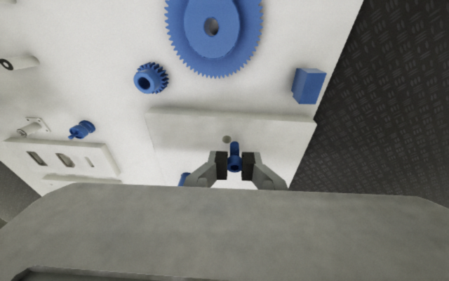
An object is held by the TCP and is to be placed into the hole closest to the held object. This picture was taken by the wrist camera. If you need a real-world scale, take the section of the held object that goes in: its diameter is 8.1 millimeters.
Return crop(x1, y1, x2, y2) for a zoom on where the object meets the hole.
crop(180, 100, 280, 200)
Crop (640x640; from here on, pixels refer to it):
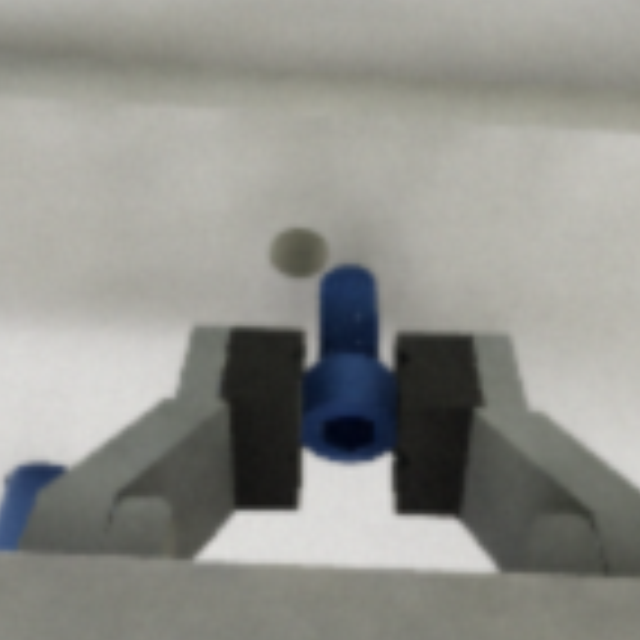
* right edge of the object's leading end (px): (377, 284)
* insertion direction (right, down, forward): [0.06, -0.59, 0.81]
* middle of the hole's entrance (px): (299, 254)
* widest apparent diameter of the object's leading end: 58 px
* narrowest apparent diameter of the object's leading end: 42 px
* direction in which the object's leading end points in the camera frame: [0.05, -0.65, 0.76]
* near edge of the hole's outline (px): (300, 229)

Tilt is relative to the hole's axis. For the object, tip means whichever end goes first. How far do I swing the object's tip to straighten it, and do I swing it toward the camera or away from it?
5°, away from the camera

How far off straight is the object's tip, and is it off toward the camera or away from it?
5°, toward the camera
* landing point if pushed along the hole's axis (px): (348, 264)
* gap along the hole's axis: 4.8 mm
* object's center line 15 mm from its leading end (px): (348, 358)
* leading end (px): (348, 283)
